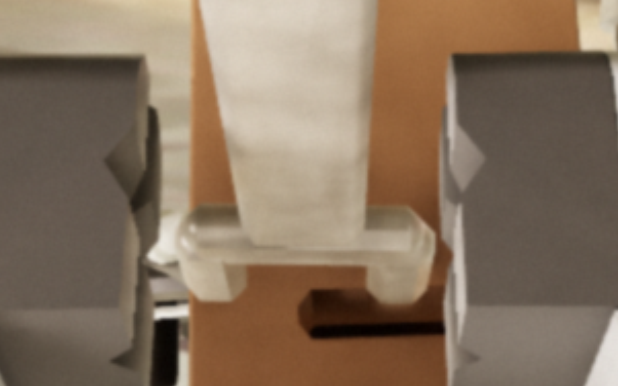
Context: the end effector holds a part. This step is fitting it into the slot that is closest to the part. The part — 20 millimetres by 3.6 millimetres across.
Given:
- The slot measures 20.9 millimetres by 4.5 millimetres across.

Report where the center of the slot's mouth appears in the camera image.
(409, 310)
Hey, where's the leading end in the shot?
(307, 283)
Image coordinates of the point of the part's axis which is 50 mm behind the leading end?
(294, 82)
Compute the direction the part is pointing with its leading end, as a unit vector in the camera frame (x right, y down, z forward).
[-0.01, 0.47, 0.88]
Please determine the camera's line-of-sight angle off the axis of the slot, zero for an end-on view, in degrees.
9°
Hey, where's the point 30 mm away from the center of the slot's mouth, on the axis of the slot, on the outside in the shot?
(422, 246)
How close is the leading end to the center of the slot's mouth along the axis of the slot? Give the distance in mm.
Unclear when looking along the axis: roughly 3 to 21 mm. A look from the side would settle it.
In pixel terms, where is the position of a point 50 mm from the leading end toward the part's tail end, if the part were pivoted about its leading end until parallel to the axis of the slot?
(288, 124)
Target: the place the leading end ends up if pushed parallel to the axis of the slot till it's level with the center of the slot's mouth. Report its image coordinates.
(311, 318)
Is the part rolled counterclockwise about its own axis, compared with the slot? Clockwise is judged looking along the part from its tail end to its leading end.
No
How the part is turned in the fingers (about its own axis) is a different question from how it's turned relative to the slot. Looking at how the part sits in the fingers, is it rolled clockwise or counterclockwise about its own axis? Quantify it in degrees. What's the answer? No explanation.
Clockwise, 1°
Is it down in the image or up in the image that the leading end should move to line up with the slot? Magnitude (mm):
Up, 1 mm
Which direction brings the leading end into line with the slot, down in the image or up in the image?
Up
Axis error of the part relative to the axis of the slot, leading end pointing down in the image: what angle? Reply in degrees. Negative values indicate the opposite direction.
3
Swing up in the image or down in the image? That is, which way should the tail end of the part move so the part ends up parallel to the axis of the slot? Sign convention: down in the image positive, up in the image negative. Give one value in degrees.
3
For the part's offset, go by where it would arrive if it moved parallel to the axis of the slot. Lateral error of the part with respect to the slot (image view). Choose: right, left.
Left
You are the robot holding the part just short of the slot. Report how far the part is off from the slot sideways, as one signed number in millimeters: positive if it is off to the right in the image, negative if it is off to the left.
-9 mm
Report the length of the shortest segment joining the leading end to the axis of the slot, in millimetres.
9 mm
